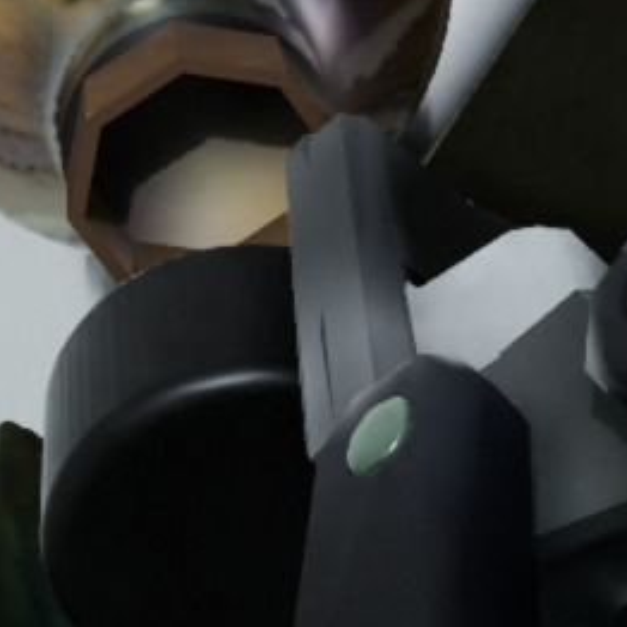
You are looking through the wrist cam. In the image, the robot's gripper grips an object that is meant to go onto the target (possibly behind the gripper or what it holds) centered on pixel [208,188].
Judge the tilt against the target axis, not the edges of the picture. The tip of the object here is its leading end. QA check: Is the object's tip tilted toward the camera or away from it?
The tip is tilted 7.1° toward the camera.
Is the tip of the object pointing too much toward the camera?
Yes
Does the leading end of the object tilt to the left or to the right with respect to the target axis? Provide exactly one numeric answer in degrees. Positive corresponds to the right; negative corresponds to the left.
4.4
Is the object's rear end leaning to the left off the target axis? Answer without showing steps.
yes
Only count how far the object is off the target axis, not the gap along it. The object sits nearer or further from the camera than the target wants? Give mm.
Further, 8 mm.
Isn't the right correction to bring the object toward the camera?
Yes
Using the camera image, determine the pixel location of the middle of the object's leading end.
(247, 411)
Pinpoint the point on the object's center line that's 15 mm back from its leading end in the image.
(258, 549)
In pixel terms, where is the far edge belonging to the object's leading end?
(280, 562)
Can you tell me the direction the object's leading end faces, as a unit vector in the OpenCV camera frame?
[-0.07, -0.42, 0.90]
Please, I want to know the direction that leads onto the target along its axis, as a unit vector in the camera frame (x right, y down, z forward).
[-0.13, -0.29, 0.95]
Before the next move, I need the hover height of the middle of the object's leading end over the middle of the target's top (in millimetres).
25 mm
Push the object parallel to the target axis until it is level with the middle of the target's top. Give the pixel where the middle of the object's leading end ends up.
(217, 266)
